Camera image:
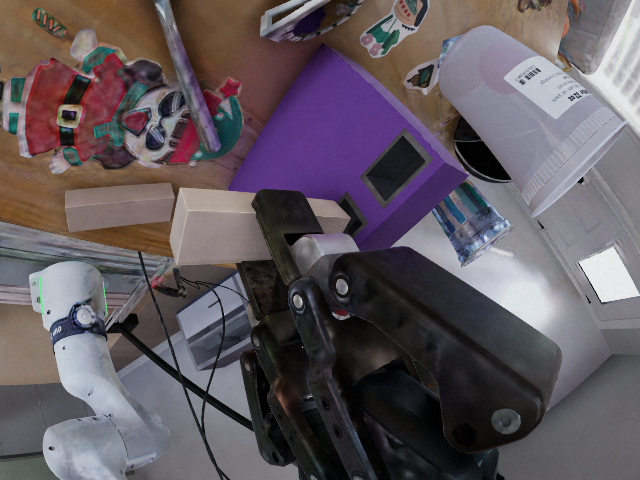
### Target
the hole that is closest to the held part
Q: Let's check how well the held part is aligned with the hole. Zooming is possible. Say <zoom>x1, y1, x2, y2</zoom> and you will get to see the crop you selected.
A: <zoom>130, 80, 440, 390</zoom>
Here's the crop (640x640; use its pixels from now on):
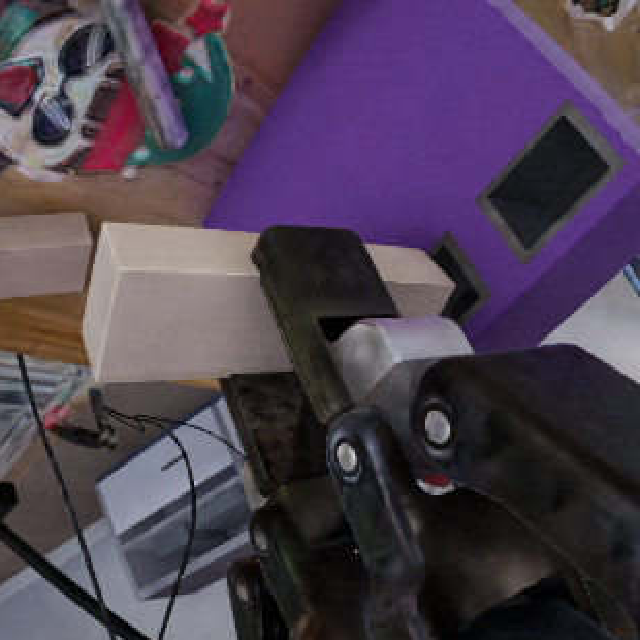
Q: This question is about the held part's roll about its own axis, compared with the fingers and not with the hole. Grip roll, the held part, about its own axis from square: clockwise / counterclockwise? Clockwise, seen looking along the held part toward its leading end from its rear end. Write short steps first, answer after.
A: Across its leading end, its midline runs from (394, 347) to (438, 266)
Square in the fingers, that would run from (388, 337) to (445, 275)
So it's rolled about 15° counterclockwise
So: Counterclockwise
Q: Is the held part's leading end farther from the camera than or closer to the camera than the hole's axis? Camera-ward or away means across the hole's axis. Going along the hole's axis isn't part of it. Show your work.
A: Leading end at (415, 308), hole at (428, 304)
Gap along the axis ≈ 6.9 mm
Pushed straight in, it lands at (434, 307)
Its miss has a component of 5.7 px closer to the camera
Scale that way ≈ 3.13 px/mm
Offset = 5.7 / 3.13 = 1.8 mm
So: Closer
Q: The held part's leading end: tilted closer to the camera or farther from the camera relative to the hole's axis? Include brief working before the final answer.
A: Leading end at (415, 308)
50 mm back along its center line: (223, 304)
If it were straight, that would be at (237, 312)
The difference has a component of 15.3 px farther from the camera
At about 2.85 px/mm, that's 15.3 / 2.85 = 5.4 mm
Its rear end leans asin(5.4 / 50) = 6° that way, so its leading end points closer to the camera
So: Closer
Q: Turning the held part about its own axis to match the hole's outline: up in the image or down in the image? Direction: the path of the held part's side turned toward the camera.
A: Down
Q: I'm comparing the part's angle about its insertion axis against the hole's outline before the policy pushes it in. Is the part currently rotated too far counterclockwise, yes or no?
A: Yes.
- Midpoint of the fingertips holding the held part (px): (273, 285)
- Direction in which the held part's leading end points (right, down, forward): [0.76, -0.01, 0.66]
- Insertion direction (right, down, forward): [0.68, -0.04, 0.73]
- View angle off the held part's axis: 47°
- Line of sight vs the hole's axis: 40°
